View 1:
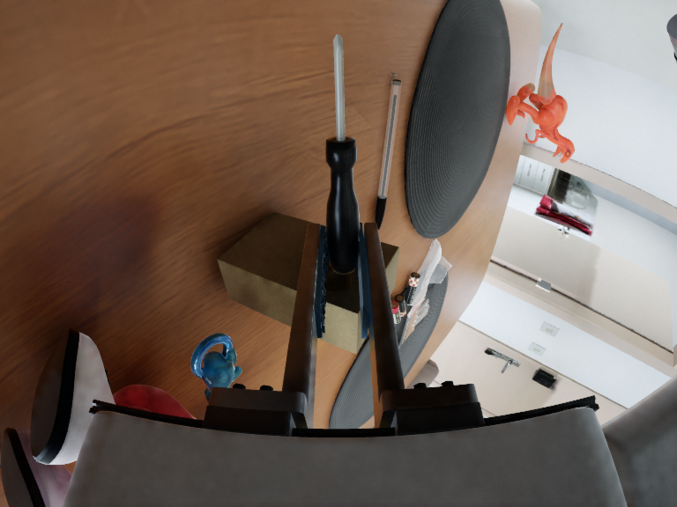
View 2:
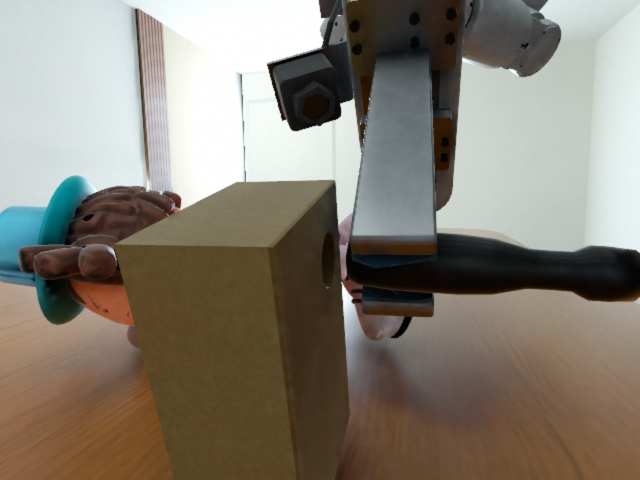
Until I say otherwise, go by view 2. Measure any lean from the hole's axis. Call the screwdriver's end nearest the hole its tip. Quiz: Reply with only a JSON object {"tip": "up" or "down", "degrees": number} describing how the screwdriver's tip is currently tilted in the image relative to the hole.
{"tip": "up", "degrees": 2.4}
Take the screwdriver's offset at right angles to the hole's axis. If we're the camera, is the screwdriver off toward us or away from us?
toward us
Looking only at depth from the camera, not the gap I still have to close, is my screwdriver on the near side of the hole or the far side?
It's on the near side.
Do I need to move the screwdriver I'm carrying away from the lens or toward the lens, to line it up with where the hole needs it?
I need to move it away from the lens.
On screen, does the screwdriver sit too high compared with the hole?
Yes
